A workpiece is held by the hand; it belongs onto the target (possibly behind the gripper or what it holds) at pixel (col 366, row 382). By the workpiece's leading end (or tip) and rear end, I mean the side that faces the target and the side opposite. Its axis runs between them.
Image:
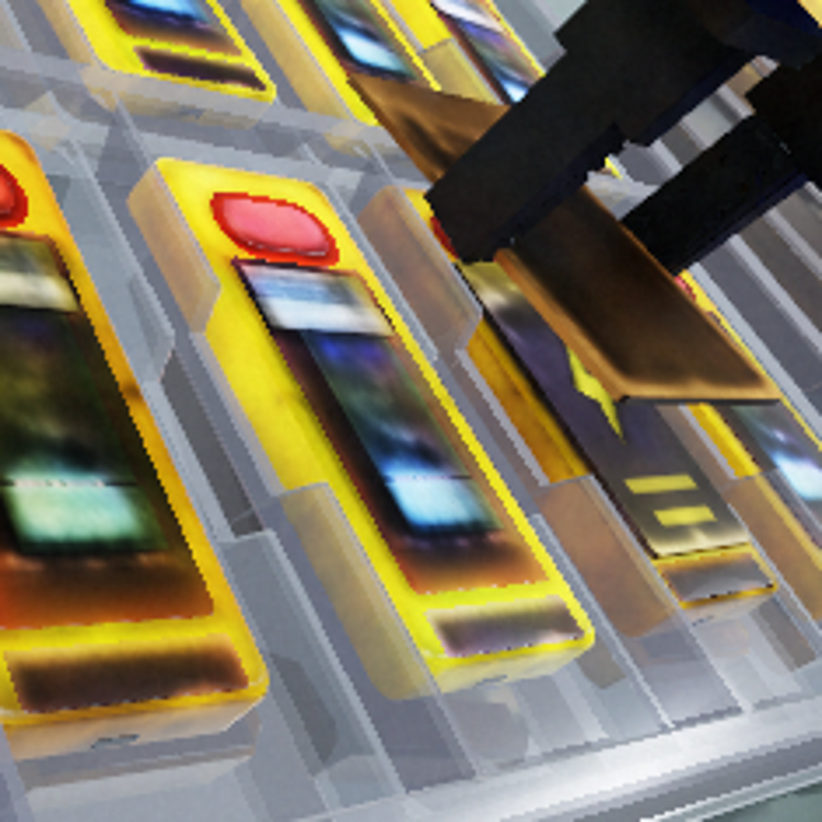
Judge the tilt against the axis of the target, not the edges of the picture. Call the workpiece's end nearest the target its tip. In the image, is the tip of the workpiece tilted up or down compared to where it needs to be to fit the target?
down
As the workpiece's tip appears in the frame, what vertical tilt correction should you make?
Tip tilted up
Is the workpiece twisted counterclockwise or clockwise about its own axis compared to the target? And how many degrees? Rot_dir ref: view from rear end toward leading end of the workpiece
Clockwise, 1°
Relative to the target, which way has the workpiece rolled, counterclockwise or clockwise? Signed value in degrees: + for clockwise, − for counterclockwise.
1
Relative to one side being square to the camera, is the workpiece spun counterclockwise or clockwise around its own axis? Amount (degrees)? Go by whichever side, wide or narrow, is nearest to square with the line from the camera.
Clockwise, 28°
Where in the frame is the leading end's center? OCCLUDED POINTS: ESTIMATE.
[553, 236]
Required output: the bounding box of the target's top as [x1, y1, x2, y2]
[152, 151, 607, 669]
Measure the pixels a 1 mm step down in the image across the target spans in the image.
4.7
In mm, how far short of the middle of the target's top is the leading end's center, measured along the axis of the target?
53.7 mm
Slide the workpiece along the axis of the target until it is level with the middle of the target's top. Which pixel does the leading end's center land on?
[377, 398]
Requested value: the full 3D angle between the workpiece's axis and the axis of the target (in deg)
6°
